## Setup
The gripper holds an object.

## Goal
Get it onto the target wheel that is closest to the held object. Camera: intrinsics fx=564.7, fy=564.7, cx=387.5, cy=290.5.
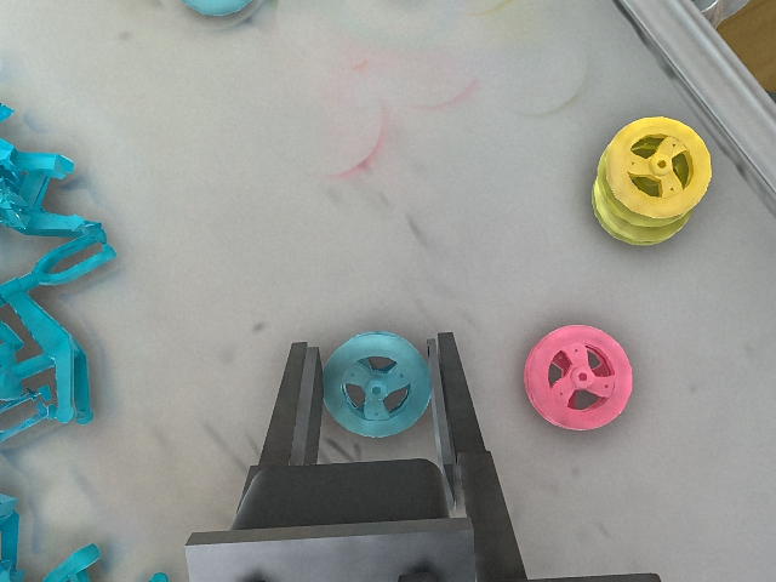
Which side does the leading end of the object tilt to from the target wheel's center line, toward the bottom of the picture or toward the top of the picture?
up
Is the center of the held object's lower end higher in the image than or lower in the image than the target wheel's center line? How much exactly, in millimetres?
1 mm higher
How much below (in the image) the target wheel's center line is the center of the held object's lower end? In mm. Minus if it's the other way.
-1
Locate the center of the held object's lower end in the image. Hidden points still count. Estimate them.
x=376, y=382
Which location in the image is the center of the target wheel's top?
x=377, y=384
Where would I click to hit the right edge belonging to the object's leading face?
x=430, y=382
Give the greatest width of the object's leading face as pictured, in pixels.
107
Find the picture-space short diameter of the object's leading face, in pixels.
97
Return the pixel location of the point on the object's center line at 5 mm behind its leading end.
x=376, y=390
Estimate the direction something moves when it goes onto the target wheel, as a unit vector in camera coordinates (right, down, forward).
[0.00, 0.14, 0.99]
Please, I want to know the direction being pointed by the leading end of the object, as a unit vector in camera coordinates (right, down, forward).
[0.00, -0.29, 0.96]
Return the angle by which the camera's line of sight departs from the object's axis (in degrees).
25.8
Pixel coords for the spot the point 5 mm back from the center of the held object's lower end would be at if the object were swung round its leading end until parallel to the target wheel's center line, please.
x=376, y=383
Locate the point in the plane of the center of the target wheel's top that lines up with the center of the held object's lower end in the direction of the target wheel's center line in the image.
x=377, y=382
